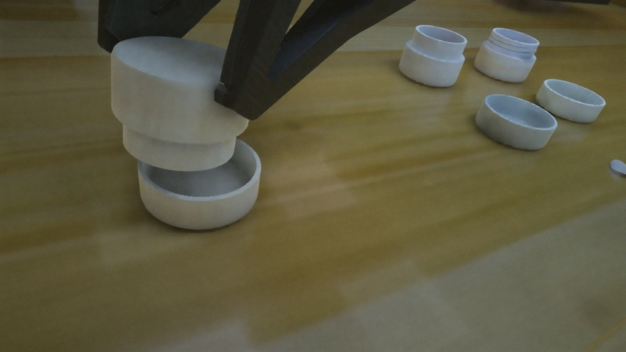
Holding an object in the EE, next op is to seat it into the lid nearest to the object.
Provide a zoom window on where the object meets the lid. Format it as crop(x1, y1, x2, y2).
crop(50, 30, 300, 280)
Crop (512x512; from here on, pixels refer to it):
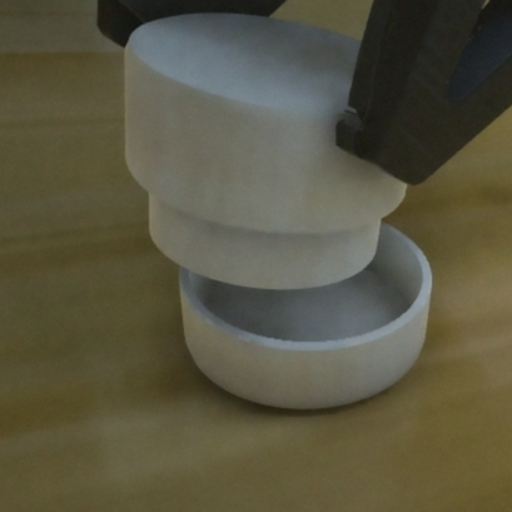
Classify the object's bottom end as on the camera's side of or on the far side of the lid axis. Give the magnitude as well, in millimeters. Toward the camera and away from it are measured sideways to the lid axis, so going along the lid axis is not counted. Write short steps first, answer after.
Bottom at [268, 231], lid at [310, 268]
Gap along the axis ≈ 5.0 mm
Pushed straight in, it lands at [268, 261]
Its miss has a component of 6.6 px away from the camera
Scale that way ≈ 4.23 px/mm
Offset = 6.6 / 4.23 = 1.6 mm
So: 1.6 mm to the far side
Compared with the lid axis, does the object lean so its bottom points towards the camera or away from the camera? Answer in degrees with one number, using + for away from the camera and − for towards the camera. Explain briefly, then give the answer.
If it were straight, the object would be seen about 56° from end-on
It's seen about 61° from end-on
Its tail end leans 61 - 56 = 5° away from the camera, so its bottom points towards the camera
So: -5
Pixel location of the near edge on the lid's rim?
[313, 342]
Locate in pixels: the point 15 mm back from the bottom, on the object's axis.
[277, 126]
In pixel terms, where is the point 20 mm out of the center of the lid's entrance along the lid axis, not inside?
[312, 138]
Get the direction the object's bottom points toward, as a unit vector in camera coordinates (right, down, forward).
[-0.24, 0.83, 0.50]
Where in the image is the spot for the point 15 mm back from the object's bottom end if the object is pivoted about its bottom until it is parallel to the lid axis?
[265, 129]
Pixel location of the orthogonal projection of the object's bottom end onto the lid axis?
[311, 238]
